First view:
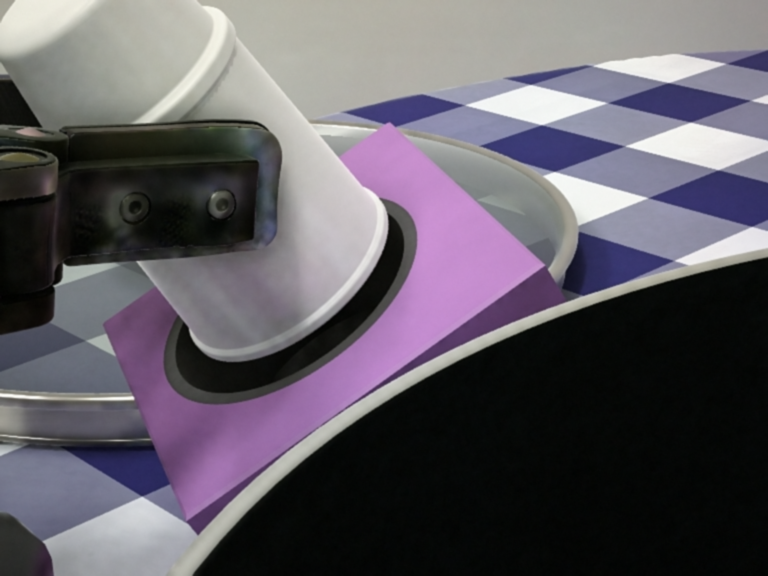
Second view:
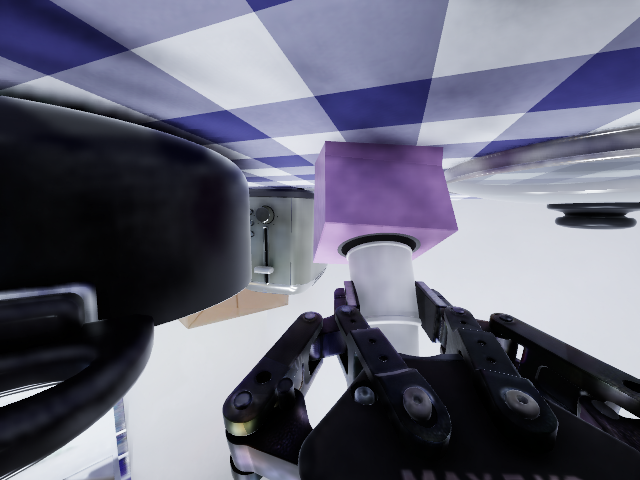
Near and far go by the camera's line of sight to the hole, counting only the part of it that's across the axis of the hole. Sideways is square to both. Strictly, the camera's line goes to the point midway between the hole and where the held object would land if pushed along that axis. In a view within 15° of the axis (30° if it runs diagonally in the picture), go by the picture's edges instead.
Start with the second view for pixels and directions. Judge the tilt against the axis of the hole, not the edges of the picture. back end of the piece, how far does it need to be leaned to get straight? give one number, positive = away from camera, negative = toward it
+3°
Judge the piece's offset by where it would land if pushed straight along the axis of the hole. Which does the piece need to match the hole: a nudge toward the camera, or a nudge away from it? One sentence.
It needs a nudge toward the camera.
